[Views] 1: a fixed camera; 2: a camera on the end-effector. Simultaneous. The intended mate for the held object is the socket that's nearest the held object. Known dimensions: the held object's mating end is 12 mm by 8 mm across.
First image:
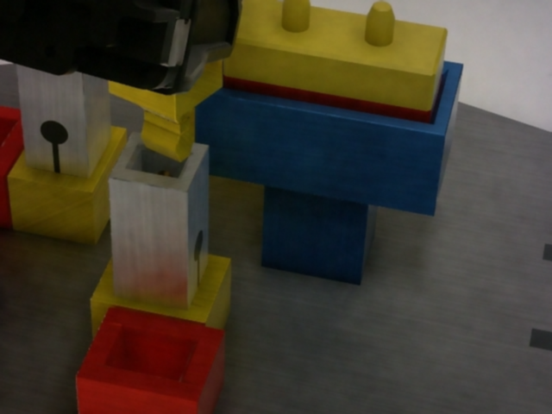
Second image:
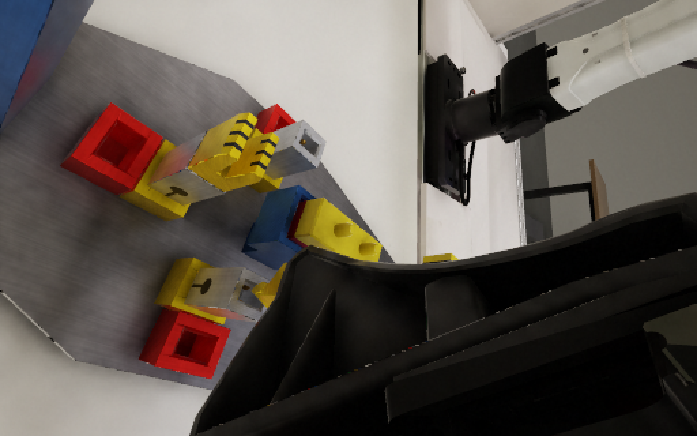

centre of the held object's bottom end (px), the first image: (167, 151)
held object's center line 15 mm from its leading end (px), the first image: (166, 104)
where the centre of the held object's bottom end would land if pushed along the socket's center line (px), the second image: (257, 295)
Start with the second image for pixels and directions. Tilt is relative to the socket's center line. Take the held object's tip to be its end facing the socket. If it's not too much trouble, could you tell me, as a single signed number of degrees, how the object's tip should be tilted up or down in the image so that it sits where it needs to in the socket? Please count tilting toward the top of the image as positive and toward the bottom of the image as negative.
+3°
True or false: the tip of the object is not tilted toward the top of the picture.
True
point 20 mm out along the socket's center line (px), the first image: (158, 100)
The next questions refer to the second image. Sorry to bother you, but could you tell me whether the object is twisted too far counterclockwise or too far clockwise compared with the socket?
Clockwise
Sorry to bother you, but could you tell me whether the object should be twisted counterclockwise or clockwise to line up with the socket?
Counterclockwise
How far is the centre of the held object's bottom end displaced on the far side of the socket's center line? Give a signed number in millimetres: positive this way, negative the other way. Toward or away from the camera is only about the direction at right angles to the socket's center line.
2.3
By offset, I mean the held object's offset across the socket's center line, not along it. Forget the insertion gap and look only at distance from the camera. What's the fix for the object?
Move it toward the camera.
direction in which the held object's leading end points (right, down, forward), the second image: [-0.75, 0.17, 0.64]
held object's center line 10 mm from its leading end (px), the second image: (273, 295)
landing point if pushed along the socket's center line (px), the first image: (168, 160)
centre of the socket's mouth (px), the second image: (253, 295)
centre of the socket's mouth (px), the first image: (159, 160)
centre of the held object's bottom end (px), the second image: (261, 296)
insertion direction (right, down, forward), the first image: [-0.04, 0.76, 0.65]
